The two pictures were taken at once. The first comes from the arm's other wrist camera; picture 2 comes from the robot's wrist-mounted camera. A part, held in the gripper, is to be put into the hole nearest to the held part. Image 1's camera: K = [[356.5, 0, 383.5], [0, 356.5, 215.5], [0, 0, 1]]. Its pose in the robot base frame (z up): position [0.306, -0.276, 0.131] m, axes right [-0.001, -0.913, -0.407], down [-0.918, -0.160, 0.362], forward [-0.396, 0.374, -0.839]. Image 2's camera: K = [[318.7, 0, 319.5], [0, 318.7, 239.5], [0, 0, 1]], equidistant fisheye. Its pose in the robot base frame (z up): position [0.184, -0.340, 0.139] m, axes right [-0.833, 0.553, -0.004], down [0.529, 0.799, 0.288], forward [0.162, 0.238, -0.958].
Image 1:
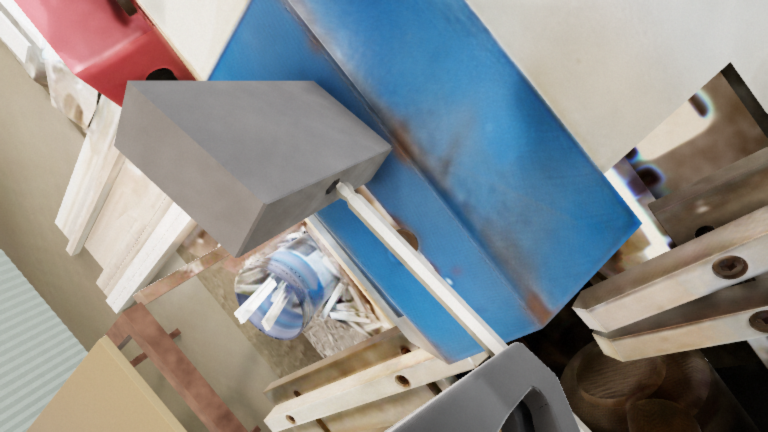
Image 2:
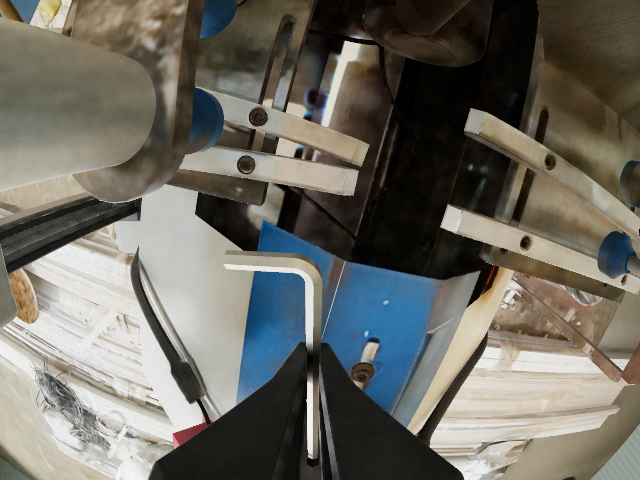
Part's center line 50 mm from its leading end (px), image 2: [312, 405]
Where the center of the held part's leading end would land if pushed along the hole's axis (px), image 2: [312, 456]

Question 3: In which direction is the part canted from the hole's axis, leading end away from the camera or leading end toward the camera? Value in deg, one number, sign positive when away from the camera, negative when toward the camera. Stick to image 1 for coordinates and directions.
7

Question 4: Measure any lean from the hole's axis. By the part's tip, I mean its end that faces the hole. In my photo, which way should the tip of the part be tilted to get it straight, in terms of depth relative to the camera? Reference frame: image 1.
Toward the camera

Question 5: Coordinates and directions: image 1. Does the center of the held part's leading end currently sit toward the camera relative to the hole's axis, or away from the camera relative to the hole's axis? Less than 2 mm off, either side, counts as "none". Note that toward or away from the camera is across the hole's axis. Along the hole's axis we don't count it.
Away

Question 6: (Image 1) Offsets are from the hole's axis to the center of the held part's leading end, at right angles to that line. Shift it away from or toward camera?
Toward
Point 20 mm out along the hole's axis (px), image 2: [313, 440]
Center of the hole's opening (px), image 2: [312, 461]
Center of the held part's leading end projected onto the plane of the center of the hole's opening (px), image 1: [338, 183]
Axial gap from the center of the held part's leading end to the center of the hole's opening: 0.05 cm
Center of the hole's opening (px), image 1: [332, 187]
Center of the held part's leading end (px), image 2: [312, 456]
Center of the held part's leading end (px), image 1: [339, 184]

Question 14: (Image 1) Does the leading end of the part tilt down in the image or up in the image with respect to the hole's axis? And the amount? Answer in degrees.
Up, 5°

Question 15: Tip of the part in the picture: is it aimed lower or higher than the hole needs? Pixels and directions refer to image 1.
higher

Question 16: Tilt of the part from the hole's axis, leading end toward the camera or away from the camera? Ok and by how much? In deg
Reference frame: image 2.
Away, 9°

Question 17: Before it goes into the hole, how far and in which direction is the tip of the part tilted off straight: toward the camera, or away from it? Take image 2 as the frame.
9° away from the camera
